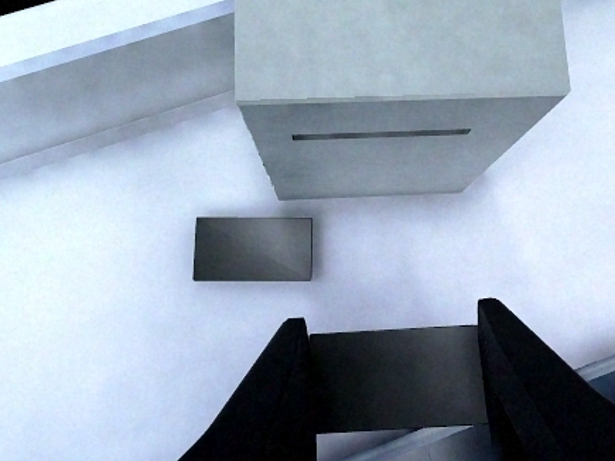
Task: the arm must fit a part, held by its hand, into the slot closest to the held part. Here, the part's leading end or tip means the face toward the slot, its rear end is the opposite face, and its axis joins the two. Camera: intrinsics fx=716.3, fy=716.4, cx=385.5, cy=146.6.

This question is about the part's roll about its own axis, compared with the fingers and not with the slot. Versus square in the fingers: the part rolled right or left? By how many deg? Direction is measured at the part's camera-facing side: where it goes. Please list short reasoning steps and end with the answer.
Across its leading end, its midline runs from (309, 334) to (481, 324)
Square in the fingers, that would run from (309, 334) to (480, 324)
So it's rolled about 1° left
So: 1° left

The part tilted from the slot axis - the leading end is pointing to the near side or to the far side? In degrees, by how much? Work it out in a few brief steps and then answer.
If it were straight, the part would be seen about 91° from end-on
It's seen about 91° from end-on
Its rear end leans 91 - 91 = 0°
So: 0°

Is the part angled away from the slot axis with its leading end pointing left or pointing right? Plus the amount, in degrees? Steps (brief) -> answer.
Leading end at (395, 329)
10 mm back along its center line: (398, 393)
If it were straight, that would be at (398, 393)
The difference has a component of 0.0 px right
At about 6.27 px/mm, that's 0.0 / 6.27 = 0.0 mm
Its rear end leans asin(0.0 / 10) = 0° that way
So: 0°

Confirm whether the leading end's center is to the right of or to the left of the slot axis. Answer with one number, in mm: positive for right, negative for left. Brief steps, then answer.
Leading end at (395, 329), slot at (381, 134)
Gap along the axis ≈ 31.1 mm
Pushed straight in, it lands at (384, 143)
Its miss has a component of 2.4 px right
Scale that way ≈ 5.95 px/mm
Offset = 2.4 / 5.95 = 0.4 mm
So: 0.4

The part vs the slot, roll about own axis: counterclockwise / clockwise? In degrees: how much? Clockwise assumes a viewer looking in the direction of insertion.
5° counterclockwise

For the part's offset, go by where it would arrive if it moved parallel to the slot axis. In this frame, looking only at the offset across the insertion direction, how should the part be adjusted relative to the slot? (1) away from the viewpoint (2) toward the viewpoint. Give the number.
2

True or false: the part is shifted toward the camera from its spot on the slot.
False

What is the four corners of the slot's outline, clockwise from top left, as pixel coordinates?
(291, 135), (471, 128), (467, 134), (292, 140)

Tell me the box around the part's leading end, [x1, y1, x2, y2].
[308, 324, 481, 334]

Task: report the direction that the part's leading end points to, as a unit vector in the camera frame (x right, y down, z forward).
[-0.06, -0.97, 0.24]
